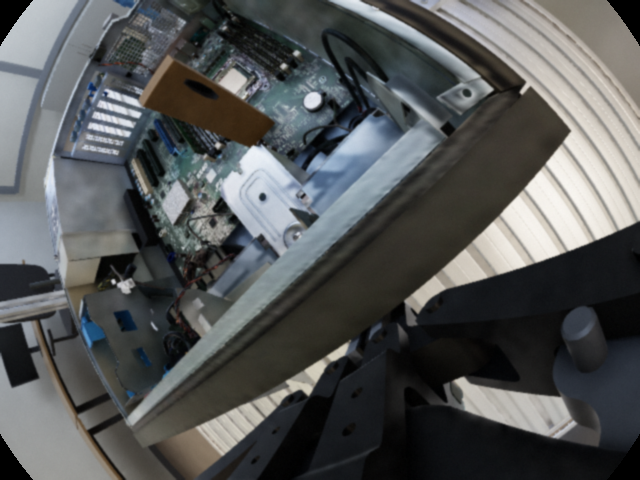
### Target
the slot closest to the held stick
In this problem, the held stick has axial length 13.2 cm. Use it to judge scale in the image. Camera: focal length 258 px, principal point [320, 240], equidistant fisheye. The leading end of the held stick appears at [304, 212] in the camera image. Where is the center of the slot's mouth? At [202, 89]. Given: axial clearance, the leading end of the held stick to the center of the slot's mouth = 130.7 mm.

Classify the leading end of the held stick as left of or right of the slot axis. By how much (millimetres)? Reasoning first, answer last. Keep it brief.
Leading end at [304, 212], slot at [202, 89]
Gap along the axis ≈ 130.7 mm
Pushed straight in, it lands at [198, 93]
Its miss has a component of 5.1 px left
Scale that way ≈ 1.31 px/mm
Offset = 5.1 / 1.31 = 3.9 mm
=> 3.9 mm left
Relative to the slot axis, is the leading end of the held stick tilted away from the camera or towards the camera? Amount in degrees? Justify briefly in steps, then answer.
If it were straight, the held stick would be seen about 72° from end-on
It's seen about 66° from end-on
Its rear end leans 72 - 66 = 6° towards the camera, so its leading end points away from the camera
=> 6 deg away
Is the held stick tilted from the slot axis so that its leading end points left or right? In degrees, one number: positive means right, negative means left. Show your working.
Leading end at [304, 212]
50 mm back along its center line: [366, 286]
If it were straight, that would be at [368, 284]
The difference has a component of 2.3 px left
At about 2.04 px/mm, that's 2.3 / 2.04 = 1.1 mm
Its rear end leans asin(1.1 / 50) = 1° that way, so its leading end points right
=> 1
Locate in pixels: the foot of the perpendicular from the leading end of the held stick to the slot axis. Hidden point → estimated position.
[309, 207]
